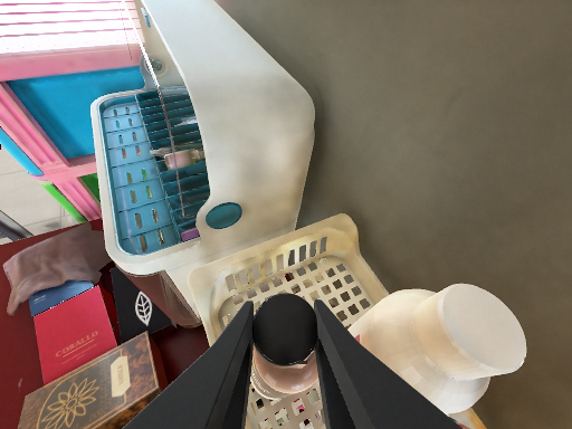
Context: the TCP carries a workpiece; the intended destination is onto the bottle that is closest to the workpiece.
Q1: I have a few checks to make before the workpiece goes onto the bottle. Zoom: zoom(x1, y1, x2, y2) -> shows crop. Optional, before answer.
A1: zoom(220, 270, 350, 400)
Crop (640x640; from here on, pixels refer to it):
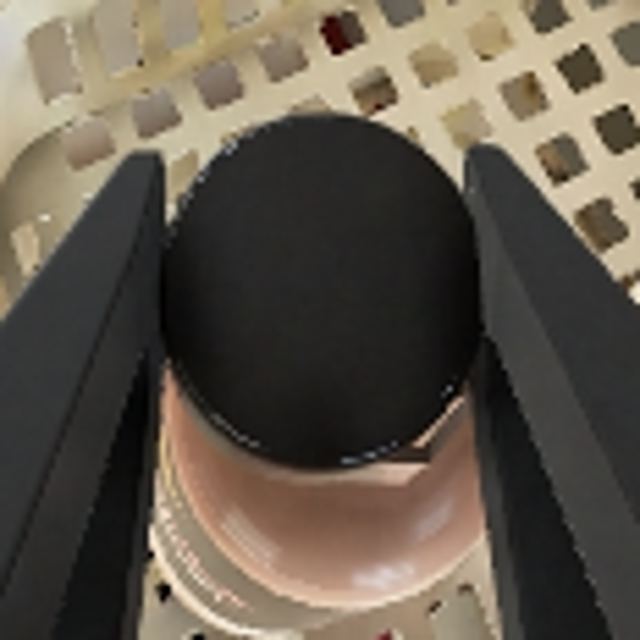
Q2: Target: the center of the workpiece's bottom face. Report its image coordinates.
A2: [308, 314]
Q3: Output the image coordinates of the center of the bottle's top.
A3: [381, 342]
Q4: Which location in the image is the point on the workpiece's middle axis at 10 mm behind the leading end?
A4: [310, 298]
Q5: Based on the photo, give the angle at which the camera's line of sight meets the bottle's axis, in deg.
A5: 12.8
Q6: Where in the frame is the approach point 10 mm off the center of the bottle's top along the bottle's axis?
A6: [395, 319]
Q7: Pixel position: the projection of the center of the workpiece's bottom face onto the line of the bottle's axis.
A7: [393, 323]
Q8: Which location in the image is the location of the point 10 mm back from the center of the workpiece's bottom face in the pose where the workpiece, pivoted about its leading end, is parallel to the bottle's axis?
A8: [318, 288]
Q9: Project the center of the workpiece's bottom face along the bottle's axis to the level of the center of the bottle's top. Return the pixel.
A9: [301, 334]
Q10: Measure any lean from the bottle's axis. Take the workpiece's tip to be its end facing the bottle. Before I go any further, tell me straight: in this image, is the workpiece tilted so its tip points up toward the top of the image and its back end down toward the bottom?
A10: Yes
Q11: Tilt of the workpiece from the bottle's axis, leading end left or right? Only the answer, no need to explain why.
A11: right
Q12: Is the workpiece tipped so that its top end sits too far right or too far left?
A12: left
